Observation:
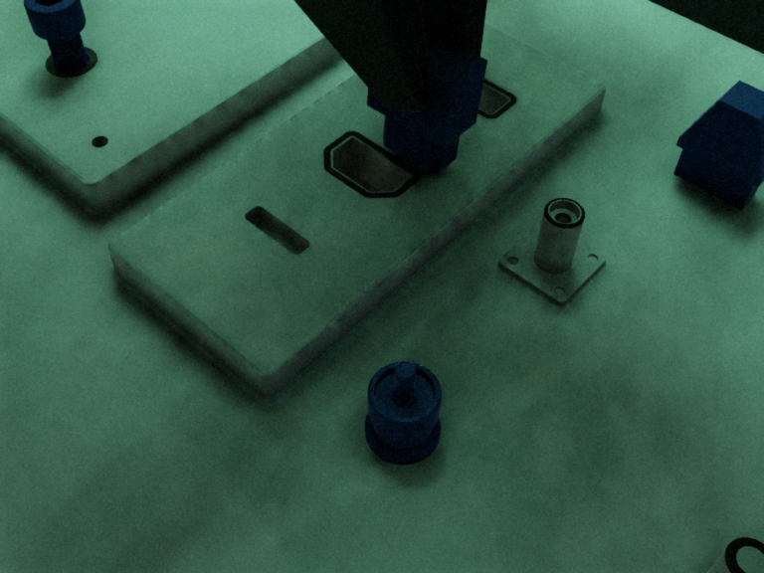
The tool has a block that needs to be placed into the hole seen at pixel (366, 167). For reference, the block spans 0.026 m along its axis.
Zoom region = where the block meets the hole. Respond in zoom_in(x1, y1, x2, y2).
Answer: zoom_in(250, 0, 520, 270)
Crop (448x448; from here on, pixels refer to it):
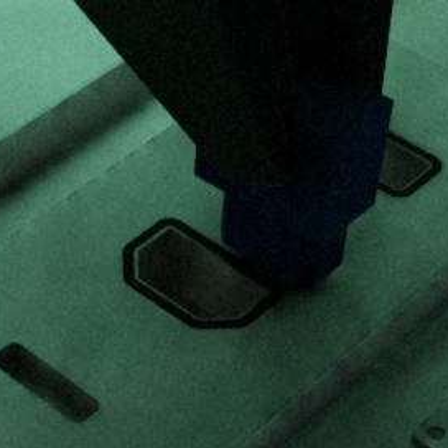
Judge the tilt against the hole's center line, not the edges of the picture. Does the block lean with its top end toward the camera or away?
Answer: away
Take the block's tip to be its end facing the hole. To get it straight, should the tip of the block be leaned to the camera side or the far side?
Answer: Lean it 3° to the far side.
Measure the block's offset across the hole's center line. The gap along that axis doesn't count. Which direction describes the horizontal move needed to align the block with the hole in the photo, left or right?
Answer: Left
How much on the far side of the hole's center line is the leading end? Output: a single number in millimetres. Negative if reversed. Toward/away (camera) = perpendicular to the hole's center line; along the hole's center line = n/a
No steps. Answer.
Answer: +3.2
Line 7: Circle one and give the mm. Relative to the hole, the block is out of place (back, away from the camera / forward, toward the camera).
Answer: Back, away from the camera, 3.2 mm
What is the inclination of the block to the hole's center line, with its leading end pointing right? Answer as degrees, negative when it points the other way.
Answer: -4
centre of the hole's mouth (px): (193, 277)
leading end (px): (276, 249)
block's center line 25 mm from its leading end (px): (296, 93)
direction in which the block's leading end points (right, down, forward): [-0.07, 0.66, 0.75]
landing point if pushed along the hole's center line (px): (275, 263)
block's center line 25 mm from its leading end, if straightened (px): (284, 99)
